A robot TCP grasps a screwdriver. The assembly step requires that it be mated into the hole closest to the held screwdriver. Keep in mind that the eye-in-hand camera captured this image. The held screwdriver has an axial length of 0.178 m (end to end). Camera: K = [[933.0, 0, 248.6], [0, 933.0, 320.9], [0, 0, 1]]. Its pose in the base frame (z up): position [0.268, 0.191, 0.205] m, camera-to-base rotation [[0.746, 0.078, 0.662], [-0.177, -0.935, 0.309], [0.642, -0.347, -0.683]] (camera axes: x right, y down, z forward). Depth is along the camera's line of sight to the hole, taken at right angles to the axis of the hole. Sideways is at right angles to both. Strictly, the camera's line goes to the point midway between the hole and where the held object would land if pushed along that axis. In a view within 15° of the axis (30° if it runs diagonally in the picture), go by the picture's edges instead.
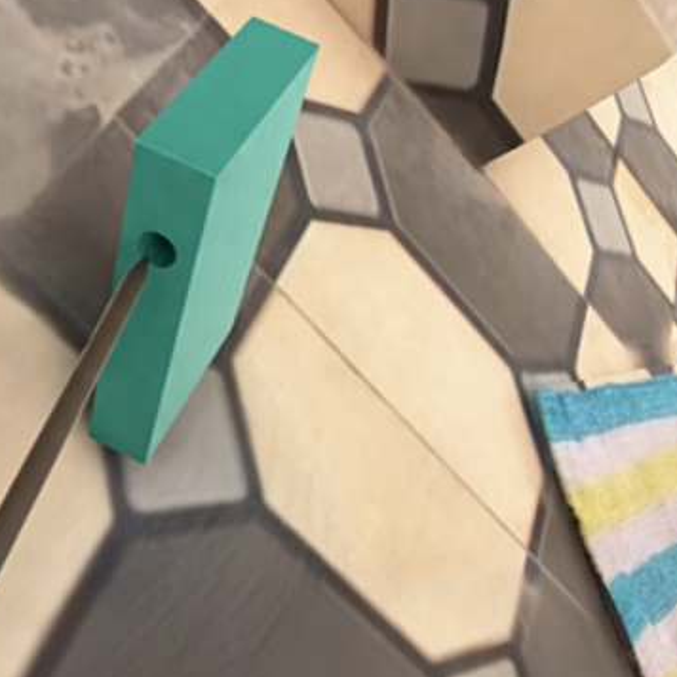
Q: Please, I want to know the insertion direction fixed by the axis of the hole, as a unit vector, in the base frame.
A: [0.69, 0.73, 0.00]
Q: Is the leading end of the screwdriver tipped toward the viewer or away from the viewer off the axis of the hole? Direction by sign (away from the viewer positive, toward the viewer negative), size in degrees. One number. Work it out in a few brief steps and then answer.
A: If it were straight, the screwdriver would be seen about 48° from end-on
It's seen about 36° from end-on
Its back end leans 48 - 36 = 12° toward the viewer, so its leading end points away from the viewer
So: 12
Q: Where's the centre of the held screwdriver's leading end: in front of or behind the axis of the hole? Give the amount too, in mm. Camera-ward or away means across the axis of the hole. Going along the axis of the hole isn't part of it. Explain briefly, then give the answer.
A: Leading end at (146, 257), hole at (156, 249)
Gap along the axis ≈ 3.6 mm
Pushed straight in, it lands at (154, 247)
Its miss has a component of 0.9 px toward the viewer
Scale that way ≈ 3.34 px/mm
Offset = 0.9 / 3.34 = 0.3 mm
So: in front, 0.3 mm
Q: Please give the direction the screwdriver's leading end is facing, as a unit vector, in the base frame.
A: [0.62, 0.75, -0.22]
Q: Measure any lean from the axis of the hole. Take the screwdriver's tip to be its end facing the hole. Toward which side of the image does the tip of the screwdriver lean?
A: Left
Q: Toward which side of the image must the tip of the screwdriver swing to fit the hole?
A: Right
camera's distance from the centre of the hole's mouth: 19.3 cm
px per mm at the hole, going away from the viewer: 3.3
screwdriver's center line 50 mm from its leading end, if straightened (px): (8, 432)
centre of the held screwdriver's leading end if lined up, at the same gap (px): (148, 260)
